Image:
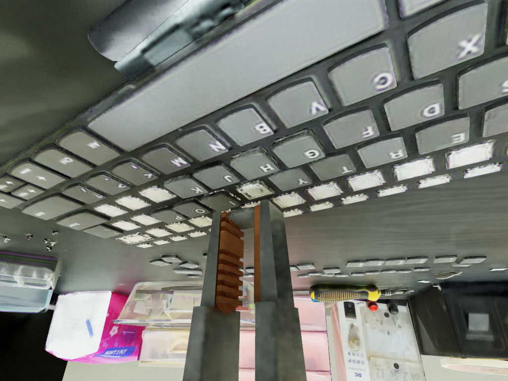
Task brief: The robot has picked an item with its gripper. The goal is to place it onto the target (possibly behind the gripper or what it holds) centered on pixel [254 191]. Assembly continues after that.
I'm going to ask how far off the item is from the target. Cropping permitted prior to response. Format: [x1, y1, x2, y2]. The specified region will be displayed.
[200, 140, 300, 240]
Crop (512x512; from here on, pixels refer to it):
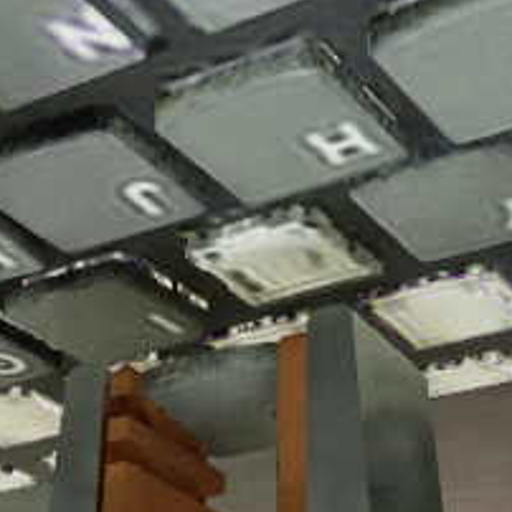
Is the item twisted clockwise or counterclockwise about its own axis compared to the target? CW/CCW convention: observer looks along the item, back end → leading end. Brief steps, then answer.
Across its leading end, its midline runs from x=175, y=405 to x=330, y=374
Matched to the target, that would run from x=179, y=408 to x=326, y=371
So it's rolled about 5° clockwise
So: clockwise
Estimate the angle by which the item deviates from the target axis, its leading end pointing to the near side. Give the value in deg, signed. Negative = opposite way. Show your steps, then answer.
If it were straight, the item would be seen about 66° from end-on
It's seen about 63° from end-on
Its back end leans 66 - 63 = 3° to the near side, so its leading end points to the far side
So: -3
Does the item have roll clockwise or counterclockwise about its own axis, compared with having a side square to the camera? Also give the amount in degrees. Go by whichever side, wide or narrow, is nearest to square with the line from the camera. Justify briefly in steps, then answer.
Across its leading end, its midline runs from x=175, y=405 to x=330, y=374
Square to the camera, that would run from x=163, y=385 to x=338, y=395
So it's rolled about 30° counterclockwise
So: counterclockwise, 30°
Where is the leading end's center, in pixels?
x=251, y=390
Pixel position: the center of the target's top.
x=281, y=264
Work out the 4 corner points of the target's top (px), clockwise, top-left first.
x=176, y=251, x=307, y=212, x=382, y=275, x=257, y=309
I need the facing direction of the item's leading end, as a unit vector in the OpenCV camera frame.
[0.04, -0.84, 0.54]
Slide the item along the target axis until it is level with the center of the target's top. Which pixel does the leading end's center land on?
x=255, y=261
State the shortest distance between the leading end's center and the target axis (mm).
2.4 mm
